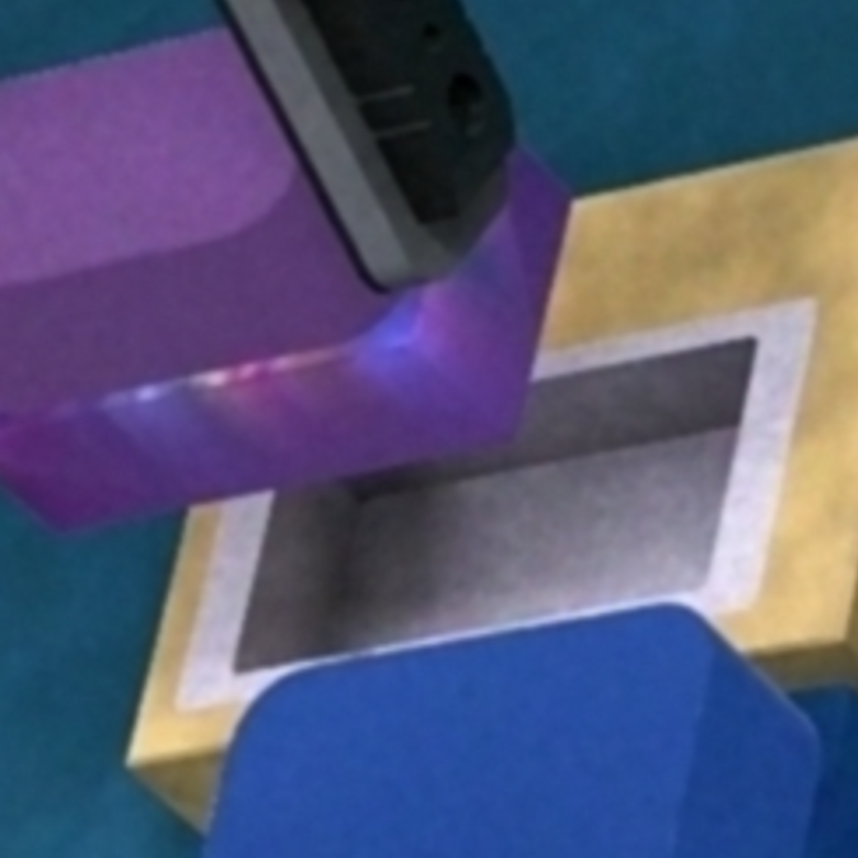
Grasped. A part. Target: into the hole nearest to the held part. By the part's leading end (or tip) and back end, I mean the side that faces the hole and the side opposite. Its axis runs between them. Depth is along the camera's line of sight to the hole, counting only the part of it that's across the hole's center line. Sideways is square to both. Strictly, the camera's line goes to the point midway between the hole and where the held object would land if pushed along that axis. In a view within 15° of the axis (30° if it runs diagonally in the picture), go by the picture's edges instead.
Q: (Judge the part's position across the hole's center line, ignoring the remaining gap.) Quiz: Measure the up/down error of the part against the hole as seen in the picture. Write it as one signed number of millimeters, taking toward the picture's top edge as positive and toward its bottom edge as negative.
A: -2.4 mm
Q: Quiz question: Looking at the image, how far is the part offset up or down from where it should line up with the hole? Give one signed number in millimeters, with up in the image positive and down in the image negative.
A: -2.4 mm
